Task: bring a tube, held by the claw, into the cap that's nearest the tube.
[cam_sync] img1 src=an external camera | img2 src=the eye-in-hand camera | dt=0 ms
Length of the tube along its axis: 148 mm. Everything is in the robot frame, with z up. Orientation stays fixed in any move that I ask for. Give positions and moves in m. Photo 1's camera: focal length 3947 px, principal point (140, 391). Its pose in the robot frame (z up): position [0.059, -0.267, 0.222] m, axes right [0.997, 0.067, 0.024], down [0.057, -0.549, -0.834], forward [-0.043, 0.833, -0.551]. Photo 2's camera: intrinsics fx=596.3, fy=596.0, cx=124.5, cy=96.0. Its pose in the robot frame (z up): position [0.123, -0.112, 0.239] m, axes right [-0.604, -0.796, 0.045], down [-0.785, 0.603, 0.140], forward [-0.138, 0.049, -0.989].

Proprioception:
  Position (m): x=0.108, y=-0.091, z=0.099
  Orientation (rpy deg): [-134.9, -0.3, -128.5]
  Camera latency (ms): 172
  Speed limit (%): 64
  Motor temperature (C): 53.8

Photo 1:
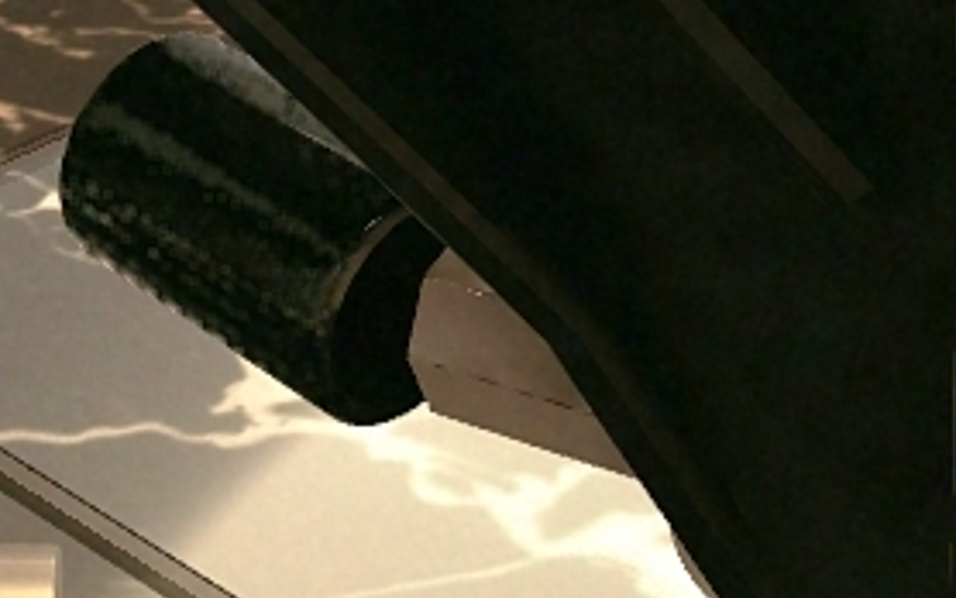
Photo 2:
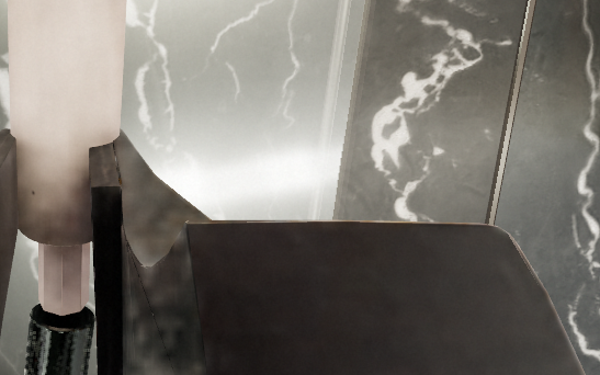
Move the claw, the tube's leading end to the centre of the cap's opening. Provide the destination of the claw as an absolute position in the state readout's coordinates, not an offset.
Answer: x=0.104, y=-0.088, z=0.097

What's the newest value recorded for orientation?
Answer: [-134.9, -0.3, -128.5]
